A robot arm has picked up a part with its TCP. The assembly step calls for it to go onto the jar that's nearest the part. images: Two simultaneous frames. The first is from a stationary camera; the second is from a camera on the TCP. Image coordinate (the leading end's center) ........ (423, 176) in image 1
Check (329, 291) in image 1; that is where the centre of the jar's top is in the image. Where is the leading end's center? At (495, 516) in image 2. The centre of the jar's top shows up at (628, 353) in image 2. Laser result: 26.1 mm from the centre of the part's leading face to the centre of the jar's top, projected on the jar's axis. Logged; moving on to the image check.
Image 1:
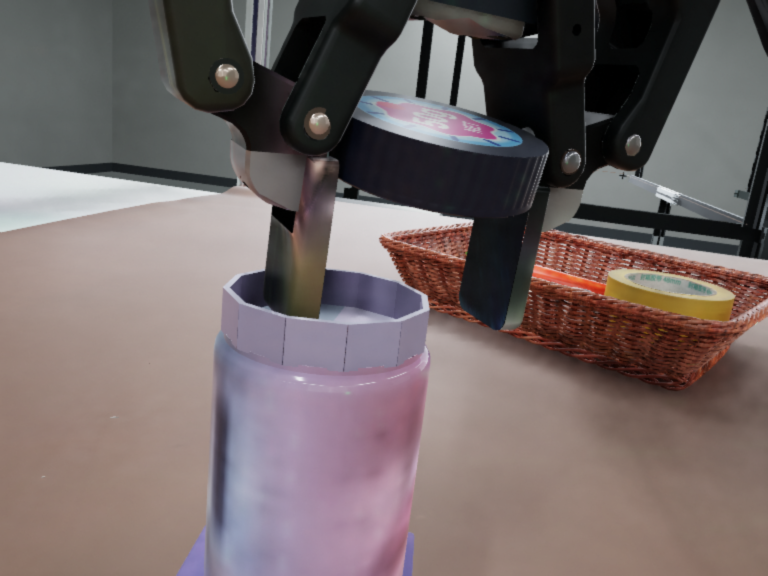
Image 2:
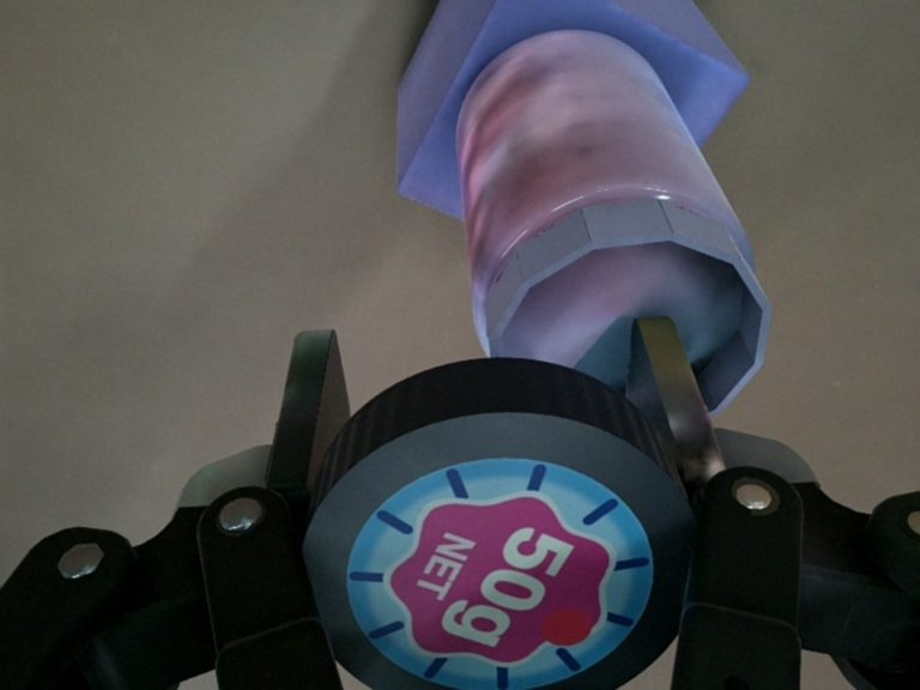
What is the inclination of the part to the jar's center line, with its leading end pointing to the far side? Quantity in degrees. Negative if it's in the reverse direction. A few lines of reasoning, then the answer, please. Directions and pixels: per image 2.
Leading end at (495, 516)
10 mm back along its center line: (499, 564)
If it were straight, that would be at (501, 575)
The difference has a component of 9.9 px to the near side
At about 4.56 px/mm, that's 9.9 / 4.56 = 2.2 mm
Its tail end leans asin(2.2 / 10) = 13° that way, so its leading end points to the far side
So: +13

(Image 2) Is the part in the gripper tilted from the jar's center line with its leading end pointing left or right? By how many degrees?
1 deg left

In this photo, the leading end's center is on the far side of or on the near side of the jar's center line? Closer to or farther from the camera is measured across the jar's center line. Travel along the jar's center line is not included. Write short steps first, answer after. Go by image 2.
Image 2: leading end at (495, 516), jar at (628, 353)
Image 1: leading end at (423, 176), jar at (329, 291)
Let g be the gap along the axis, d the offset away from image 2's camera, and s the offset to the right in image 2
s ≈ -24.4 mm
In image 2 it looks 16.9 mm out along the axis: 0.68 g + 0.73 d + 0.09 s = 16.9
In image 1 it looks 29.0 mm out along the axis: 0.96 g + 0.22 d - 0.14 s = 29.0
Solving: g = 26.3 mm, d = 1.7 mm
So: far side
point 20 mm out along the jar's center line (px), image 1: (337, 201)
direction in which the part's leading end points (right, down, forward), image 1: [-0.21, 0.88, 0.43]
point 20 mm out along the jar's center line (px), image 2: (655, 443)
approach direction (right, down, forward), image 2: [-0.05, -0.64, 0.76]
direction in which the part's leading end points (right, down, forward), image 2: [-0.02, -0.46, 0.89]
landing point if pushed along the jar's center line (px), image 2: (482, 390)
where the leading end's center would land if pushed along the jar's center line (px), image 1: (410, 282)

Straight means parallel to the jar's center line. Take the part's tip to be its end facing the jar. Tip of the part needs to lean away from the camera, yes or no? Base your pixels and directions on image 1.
No

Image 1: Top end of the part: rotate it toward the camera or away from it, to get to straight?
Away

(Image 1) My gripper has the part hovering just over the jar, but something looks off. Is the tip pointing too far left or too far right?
Too far left.
